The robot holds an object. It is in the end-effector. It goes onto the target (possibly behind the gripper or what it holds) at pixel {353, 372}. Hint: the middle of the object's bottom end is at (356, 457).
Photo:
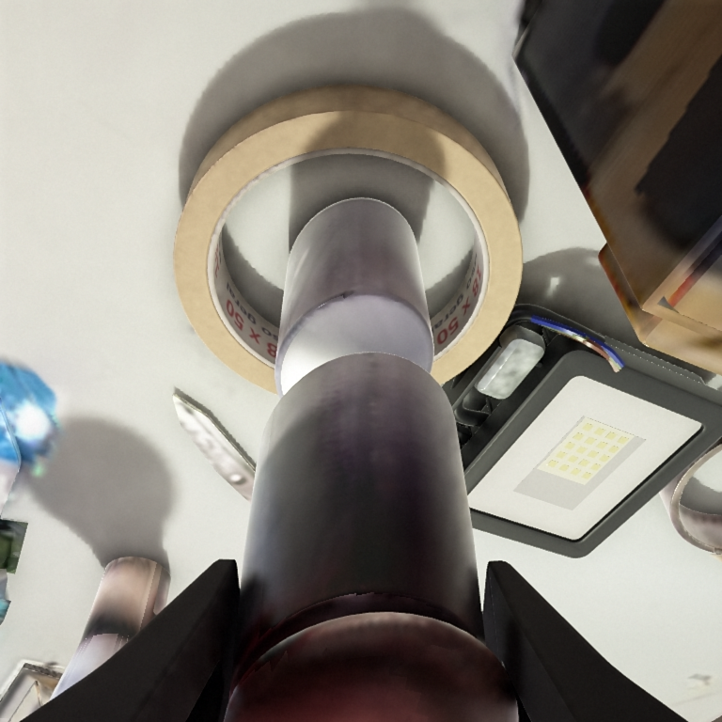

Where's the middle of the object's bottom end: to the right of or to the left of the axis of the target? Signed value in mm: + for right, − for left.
0.2

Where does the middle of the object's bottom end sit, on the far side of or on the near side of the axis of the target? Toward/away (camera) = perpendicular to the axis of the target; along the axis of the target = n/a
near side

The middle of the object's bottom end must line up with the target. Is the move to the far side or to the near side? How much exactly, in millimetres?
8.5 mm to the far side

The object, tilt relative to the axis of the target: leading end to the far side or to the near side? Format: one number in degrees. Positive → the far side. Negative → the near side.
13

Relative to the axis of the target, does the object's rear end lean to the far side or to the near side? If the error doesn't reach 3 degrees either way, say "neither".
near side

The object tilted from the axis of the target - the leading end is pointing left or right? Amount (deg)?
1 degree right
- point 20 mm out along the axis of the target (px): (354, 428)
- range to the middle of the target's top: 18.3 cm
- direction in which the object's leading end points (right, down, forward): [-0.01, -0.45, 0.89]
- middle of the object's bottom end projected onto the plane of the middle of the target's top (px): (353, 346)
